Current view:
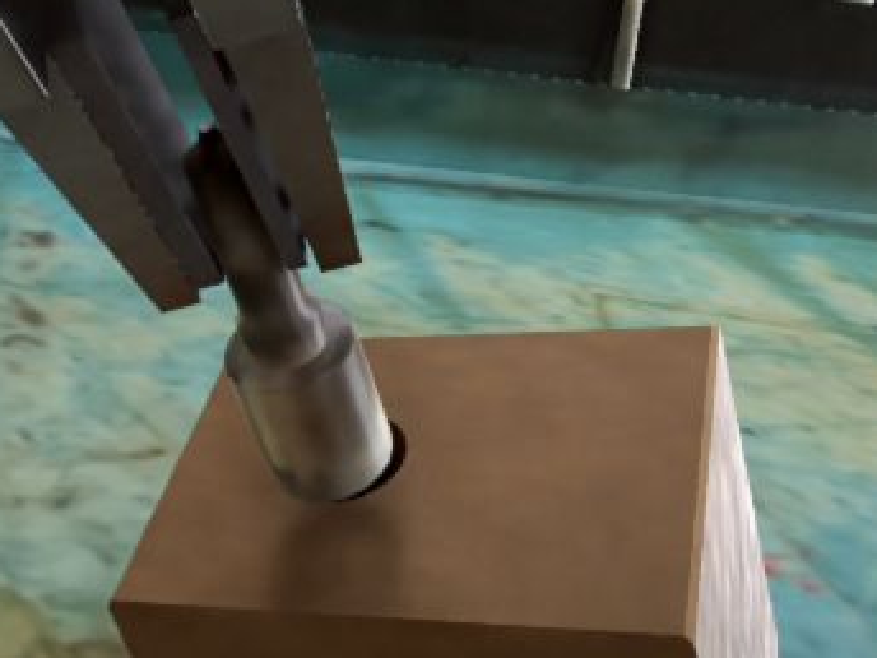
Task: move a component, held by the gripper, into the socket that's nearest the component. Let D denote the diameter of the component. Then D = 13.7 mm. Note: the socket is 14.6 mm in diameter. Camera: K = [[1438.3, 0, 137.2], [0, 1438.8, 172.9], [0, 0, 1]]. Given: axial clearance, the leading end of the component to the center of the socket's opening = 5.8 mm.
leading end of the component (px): (330, 454)
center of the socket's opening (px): (343, 456)
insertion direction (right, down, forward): [0.33, 0.83, 0.45]
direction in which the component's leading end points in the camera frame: [0.33, 0.77, 0.55]
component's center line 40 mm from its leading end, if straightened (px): (219, 143)
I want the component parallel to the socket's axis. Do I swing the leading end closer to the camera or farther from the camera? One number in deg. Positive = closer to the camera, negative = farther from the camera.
7
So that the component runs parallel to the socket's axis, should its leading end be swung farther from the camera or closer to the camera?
closer
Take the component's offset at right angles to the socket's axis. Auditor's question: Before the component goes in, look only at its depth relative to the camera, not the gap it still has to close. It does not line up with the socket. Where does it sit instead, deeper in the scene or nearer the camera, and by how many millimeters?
Nearer the camera, 6 mm
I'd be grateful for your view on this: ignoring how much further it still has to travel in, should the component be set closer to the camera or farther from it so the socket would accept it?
farther
